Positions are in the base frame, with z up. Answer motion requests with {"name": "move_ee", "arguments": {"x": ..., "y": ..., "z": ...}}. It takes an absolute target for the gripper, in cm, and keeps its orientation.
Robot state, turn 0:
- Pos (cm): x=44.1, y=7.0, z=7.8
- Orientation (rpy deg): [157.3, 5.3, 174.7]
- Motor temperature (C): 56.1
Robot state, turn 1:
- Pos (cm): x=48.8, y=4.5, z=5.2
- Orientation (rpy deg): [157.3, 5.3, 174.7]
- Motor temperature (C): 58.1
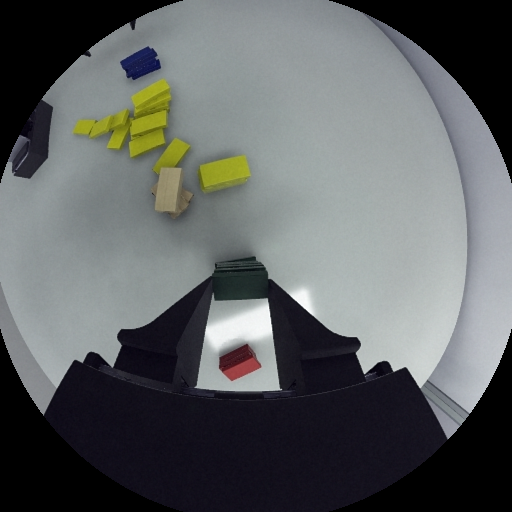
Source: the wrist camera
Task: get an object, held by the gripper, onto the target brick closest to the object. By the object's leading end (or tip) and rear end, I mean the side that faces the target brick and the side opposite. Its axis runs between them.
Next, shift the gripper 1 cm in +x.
{"name": "move_ee", "arguments": {"x": 49.8, "y": 4.5, "z": 5.2}}
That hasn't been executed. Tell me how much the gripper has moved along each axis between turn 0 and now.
x=4.7, y=-2.5, z=-2.6
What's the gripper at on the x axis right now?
48.8 cm
